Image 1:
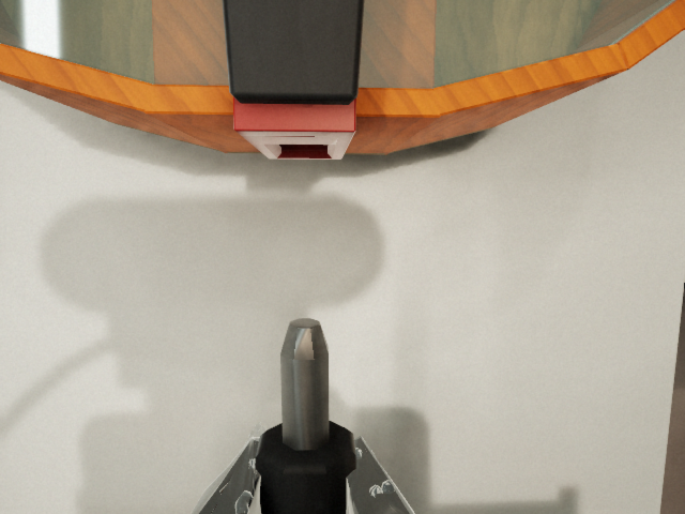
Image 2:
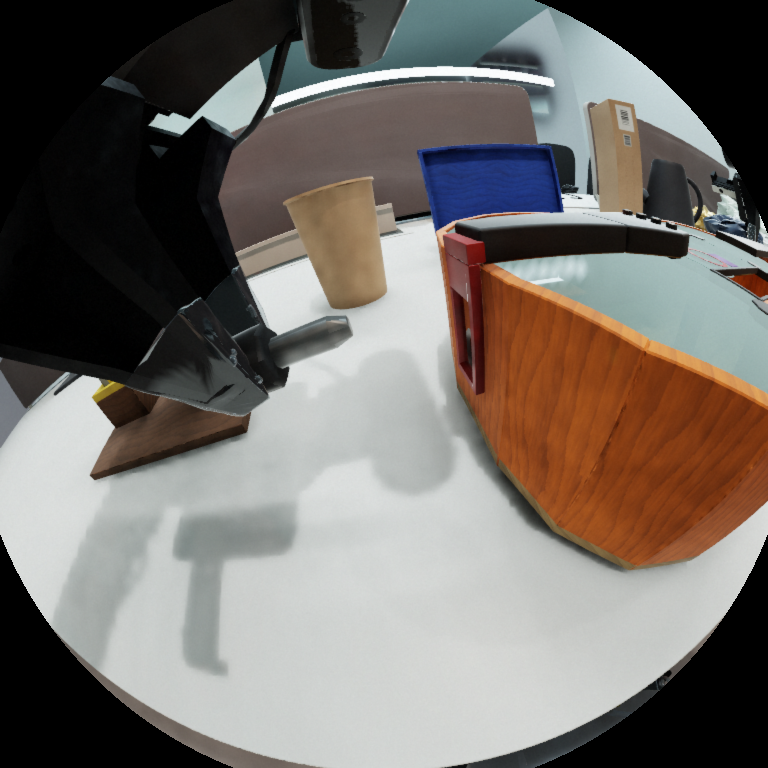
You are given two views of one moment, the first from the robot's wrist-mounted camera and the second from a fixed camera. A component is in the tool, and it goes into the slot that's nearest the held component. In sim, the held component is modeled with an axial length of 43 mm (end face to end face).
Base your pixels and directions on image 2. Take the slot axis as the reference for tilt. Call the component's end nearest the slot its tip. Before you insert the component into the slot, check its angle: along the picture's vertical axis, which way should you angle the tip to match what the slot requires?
Down
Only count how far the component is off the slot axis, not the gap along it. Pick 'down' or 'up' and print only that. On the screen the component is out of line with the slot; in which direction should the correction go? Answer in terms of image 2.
down
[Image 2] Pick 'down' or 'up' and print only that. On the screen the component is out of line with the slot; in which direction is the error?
up
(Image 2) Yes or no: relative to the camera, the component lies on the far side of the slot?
No
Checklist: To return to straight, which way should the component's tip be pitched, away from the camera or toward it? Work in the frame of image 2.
The tip should be pitched 2° away from the camera.
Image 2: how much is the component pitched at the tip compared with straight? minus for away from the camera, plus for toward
+2°
